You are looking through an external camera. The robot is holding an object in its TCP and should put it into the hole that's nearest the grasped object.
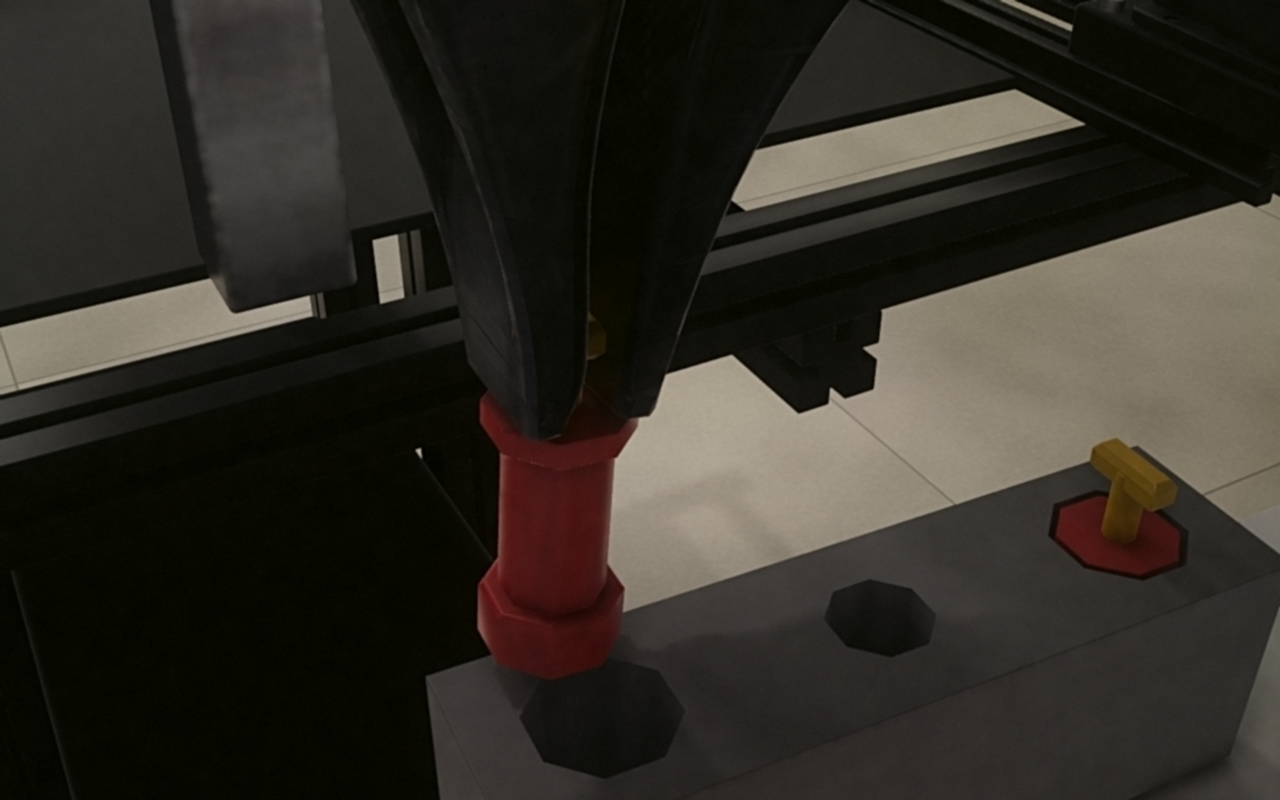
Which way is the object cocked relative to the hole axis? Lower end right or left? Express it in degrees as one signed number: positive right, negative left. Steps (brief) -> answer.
Lower end at [549, 634]
30 mm back along its center line: [557, 463]
If it were straight, that would be at [541, 467]
The difference has a component of 16.6 px right
At about 7.57 px/mm, that's 16.6 / 7.57 = 2.2 mm
Its tail end leans asin(2.2 / 30) = 4° that way, so its lower end points left
Answer: -4

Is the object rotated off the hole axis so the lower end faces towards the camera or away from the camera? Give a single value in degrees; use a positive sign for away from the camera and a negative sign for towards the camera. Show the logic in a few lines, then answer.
Lower end at [549, 634]
30 mm back along its center line: [557, 463]
If it were straight, that would be at [541, 467]
The difference has a component of 3.5 px away from the camera
At about 4.5 px/mm, that's 3.5 / 4.5 = 0.8 mm
Its tail end leans asin(0.8 / 30) = 2° that way, so its lower end points towards the camera
Answer: -2

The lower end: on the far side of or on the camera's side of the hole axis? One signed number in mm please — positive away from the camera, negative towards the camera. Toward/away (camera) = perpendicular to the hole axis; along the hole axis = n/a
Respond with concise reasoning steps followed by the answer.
Lower end at [549, 634], hole at [602, 714]
Gap along the axis ≈ 5.2 mm
Pushed straight in, it lands at [550, 661]
Its miss has a component of 55.6 px away from the camera
Scale that way ≈ 5.08 px/mm
Offset = 55.6 / 5.08 = 10.9 mm
Answer: 10.9
